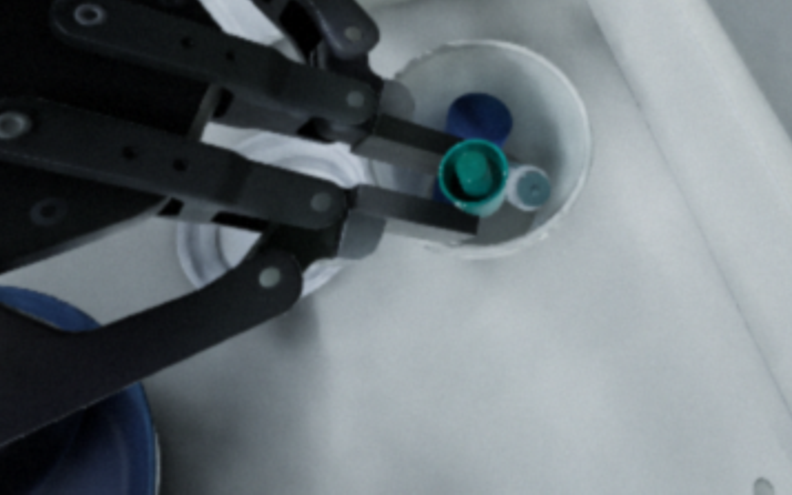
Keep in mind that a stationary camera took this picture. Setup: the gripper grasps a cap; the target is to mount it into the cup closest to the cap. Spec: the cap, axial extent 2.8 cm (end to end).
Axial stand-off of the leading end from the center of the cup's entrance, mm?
Unclear from this far: roughly 32 to 55 mm. A closer look would settle it.
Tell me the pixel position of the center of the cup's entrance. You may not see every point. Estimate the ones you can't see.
(482, 135)
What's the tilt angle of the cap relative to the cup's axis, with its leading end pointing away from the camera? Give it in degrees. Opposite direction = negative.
-1
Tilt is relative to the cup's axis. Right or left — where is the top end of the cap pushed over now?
It is pushed over to the left.
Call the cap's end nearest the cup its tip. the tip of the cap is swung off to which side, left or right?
right
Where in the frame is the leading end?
(480, 192)
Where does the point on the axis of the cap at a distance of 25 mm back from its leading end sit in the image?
(472, 169)
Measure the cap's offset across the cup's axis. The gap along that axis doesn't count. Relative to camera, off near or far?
Near
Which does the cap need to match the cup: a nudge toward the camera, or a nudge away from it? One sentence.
It needs a nudge away from the camera.
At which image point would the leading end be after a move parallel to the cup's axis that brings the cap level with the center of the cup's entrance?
(481, 216)
